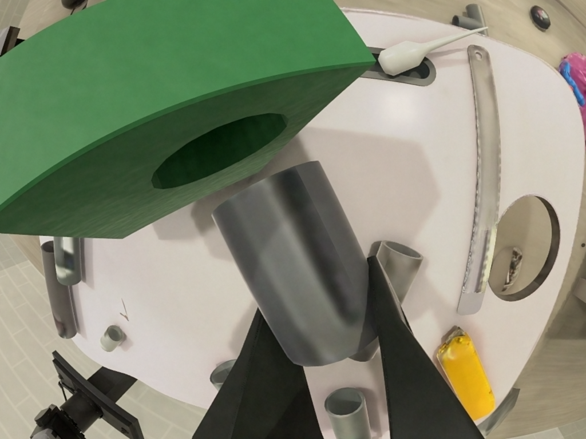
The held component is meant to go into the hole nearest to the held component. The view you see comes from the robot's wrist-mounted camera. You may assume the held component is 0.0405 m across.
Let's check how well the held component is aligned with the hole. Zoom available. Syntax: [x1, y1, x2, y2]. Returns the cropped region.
[100, 40, 450, 390]
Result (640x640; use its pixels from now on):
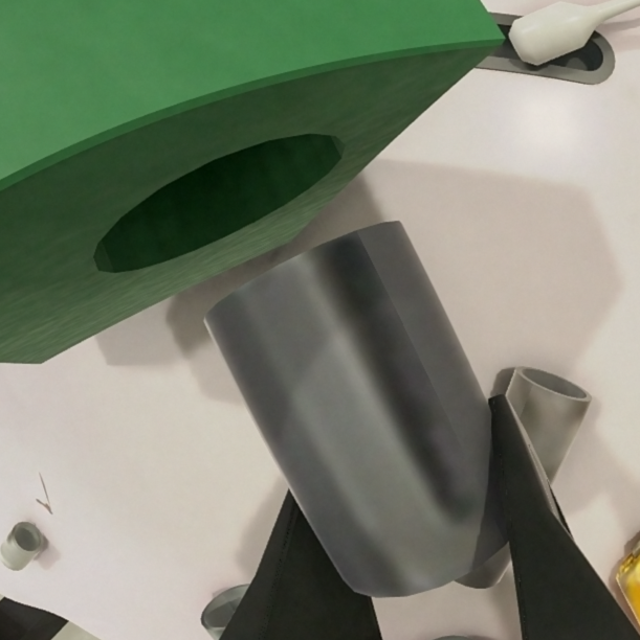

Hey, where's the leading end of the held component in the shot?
[304, 273]

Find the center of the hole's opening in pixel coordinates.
[221, 209]

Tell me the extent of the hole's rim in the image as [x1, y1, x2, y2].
[92, 134, 344, 272]

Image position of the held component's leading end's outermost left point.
[206, 322]

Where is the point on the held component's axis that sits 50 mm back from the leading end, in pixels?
[419, 503]

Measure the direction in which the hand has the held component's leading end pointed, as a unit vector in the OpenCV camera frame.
[-0.44, -0.90, -0.02]

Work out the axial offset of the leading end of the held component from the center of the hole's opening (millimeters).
16 mm

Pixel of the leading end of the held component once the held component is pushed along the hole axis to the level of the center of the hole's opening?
[267, 198]

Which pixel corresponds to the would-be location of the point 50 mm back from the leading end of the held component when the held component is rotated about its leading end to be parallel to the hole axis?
[415, 495]

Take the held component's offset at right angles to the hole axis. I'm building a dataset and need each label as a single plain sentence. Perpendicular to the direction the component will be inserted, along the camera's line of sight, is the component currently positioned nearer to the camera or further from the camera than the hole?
It is positioned further from the camera.

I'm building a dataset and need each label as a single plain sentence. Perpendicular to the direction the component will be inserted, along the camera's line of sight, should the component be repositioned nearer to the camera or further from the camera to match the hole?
It should be repositioned nearer to the camera.

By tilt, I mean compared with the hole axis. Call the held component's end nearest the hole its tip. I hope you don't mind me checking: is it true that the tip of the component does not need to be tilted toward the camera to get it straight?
No

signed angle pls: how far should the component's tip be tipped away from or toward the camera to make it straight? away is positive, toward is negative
-5°
